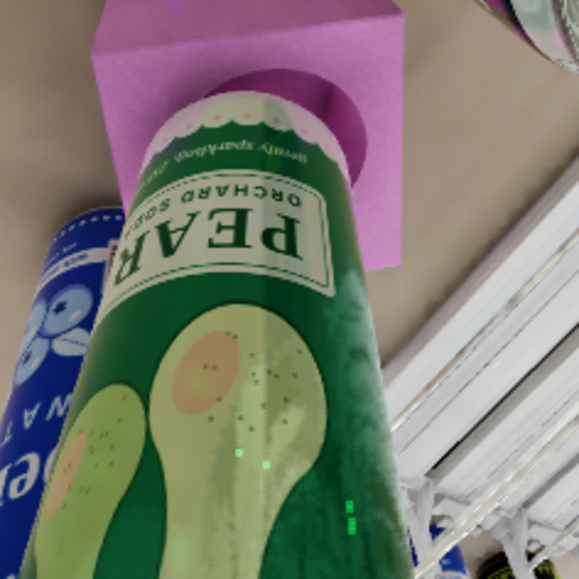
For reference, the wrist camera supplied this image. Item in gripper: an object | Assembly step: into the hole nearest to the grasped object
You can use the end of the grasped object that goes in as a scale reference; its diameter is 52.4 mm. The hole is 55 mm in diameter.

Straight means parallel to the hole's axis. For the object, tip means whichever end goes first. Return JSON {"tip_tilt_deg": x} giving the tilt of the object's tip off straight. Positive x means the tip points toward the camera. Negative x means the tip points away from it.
{"tip_tilt_deg": 1.8}

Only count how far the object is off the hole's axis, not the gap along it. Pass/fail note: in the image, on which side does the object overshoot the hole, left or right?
Left

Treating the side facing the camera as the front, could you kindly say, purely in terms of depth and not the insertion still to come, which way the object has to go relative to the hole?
Toward the back

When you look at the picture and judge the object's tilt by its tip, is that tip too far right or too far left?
The tip is too far right.
